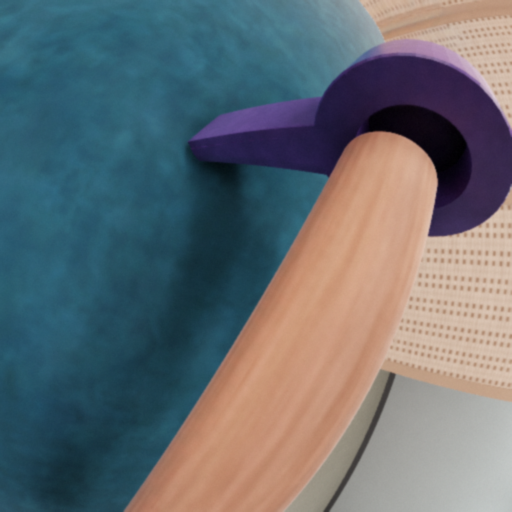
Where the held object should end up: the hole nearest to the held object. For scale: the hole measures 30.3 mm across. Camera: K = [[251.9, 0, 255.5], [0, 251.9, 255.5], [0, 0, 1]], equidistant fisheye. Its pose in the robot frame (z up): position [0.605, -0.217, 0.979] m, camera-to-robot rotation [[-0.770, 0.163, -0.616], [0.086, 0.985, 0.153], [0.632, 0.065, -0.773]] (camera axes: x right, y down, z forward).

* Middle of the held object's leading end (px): (390, 168)
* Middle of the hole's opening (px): (411, 163)
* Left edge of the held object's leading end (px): (346, 154)
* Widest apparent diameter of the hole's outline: 122 px
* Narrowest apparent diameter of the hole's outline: 99 px
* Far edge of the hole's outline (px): (398, 204)
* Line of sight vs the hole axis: 34°
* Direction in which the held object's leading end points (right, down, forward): [0.51, -0.82, 0.26]
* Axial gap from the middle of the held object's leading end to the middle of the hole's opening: 1.1 mm
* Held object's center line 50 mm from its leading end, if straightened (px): (303, 367)
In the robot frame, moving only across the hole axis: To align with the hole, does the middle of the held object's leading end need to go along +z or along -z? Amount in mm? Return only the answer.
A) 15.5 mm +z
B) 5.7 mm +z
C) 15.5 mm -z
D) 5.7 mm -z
B
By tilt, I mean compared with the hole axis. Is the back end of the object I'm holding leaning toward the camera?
No.
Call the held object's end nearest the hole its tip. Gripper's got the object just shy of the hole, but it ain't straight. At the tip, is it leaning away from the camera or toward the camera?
Toward
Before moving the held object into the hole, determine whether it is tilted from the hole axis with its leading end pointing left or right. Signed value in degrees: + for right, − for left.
1
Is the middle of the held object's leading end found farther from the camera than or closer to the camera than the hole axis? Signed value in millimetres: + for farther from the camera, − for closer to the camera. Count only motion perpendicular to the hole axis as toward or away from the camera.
2.9
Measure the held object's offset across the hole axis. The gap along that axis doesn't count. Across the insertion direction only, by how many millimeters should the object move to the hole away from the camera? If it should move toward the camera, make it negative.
-2.9 mm
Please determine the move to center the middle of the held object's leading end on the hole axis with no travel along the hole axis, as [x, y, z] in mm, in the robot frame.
[0.1, -0.1, 5.7]
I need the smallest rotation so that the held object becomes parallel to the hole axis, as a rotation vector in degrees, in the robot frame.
[3, -3, -5]
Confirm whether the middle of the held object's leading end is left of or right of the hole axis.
Left
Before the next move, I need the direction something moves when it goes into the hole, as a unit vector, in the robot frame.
[-0.75, -0.66, 0.00]
